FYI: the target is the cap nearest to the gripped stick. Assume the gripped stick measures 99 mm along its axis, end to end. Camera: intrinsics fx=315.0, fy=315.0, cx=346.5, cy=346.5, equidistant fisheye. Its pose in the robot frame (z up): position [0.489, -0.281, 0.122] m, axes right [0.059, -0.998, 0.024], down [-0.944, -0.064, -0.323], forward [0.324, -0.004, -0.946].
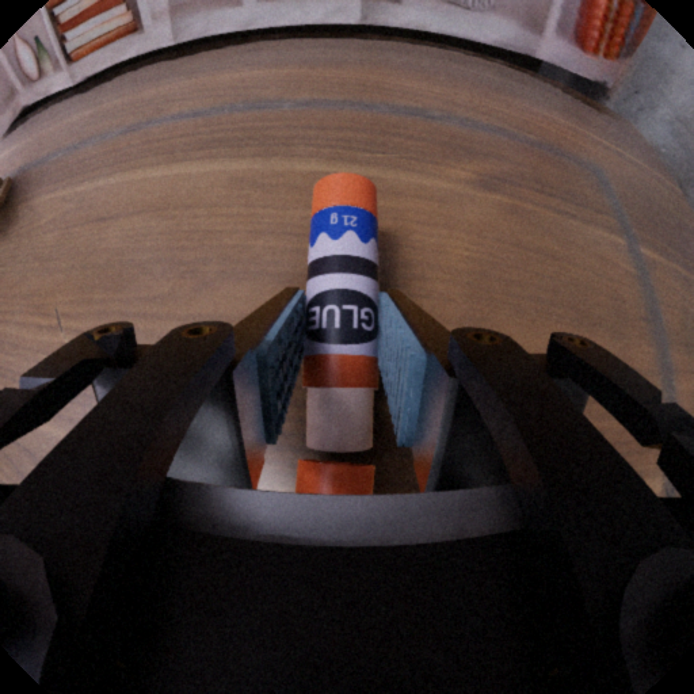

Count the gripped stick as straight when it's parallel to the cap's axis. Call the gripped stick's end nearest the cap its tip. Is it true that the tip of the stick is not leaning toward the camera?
Yes
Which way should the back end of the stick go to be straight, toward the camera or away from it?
Away from the camera, by 11°.
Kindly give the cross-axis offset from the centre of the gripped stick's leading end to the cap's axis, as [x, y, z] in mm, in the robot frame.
[0.0, 0.4, 1.9]
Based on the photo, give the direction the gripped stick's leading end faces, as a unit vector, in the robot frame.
[-0.98, -0.04, -0.20]
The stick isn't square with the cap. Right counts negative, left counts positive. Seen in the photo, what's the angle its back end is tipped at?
4°
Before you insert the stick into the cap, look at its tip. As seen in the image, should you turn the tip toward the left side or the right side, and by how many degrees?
The left side, 4 degrees
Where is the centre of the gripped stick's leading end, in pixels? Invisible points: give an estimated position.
[339, 445]
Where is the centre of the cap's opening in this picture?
[336, 463]
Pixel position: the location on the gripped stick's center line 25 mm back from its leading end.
[340, 374]
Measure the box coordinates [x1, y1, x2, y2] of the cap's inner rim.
[302, 459, 370, 466]
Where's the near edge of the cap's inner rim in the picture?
[336, 464]
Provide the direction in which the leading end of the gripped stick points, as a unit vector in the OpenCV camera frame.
[-0.02, 0.99, -0.13]
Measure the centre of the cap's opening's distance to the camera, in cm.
10.9 cm
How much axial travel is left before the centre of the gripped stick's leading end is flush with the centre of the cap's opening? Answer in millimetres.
6.0 mm
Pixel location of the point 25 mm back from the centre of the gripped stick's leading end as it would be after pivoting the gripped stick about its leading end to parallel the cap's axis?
[345, 376]
